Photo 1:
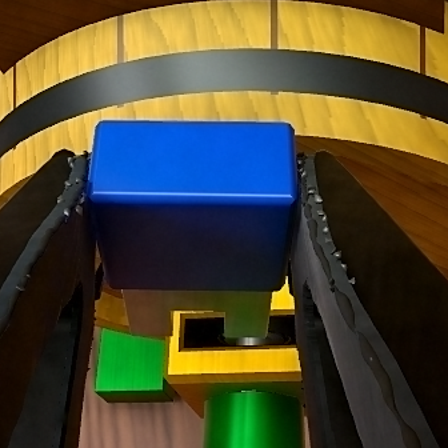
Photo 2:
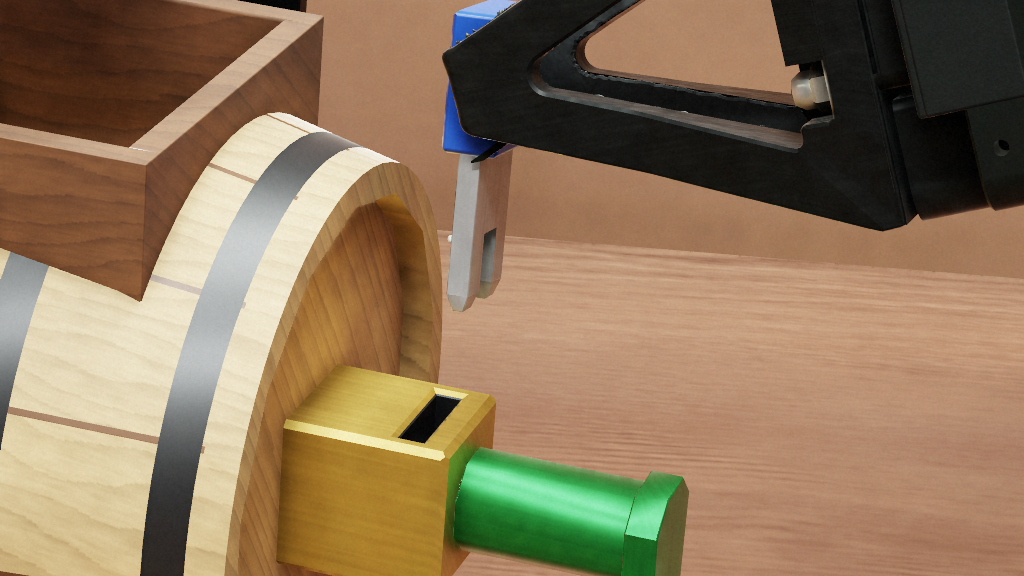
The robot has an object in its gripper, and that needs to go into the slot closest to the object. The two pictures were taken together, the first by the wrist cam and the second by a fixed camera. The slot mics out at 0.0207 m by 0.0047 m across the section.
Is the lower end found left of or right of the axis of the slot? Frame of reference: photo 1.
left
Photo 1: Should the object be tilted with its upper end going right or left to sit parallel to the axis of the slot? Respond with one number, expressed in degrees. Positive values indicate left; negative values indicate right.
12
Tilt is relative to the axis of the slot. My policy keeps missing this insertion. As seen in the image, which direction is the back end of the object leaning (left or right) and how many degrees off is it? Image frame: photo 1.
Right, 12 degrees
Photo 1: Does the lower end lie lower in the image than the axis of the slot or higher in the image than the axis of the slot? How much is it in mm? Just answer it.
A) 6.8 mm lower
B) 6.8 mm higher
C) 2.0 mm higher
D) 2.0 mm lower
A
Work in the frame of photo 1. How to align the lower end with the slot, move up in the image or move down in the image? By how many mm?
up, 6.8 mm
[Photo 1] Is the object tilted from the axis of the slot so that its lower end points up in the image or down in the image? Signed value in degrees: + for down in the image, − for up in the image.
2
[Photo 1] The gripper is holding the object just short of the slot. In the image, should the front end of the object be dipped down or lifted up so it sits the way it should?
up
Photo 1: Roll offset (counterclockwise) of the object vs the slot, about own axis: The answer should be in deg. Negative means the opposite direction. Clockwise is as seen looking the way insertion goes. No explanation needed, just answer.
1
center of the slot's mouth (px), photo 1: (241, 330)
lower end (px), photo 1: (199, 330)
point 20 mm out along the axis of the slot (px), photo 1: (218, 290)
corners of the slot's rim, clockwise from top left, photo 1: (183, 316), (300, 311), (302, 344), (181, 348)
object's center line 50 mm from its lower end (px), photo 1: (193, 160)
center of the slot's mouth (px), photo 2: (429, 415)
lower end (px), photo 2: (472, 303)
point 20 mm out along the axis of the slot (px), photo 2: (437, 309)
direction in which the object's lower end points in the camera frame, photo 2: [-0.09, 0.98, 0.20]
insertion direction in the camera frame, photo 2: [-0.07, 0.92, 0.39]
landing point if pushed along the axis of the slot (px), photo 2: (463, 427)
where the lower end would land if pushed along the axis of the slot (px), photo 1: (228, 372)
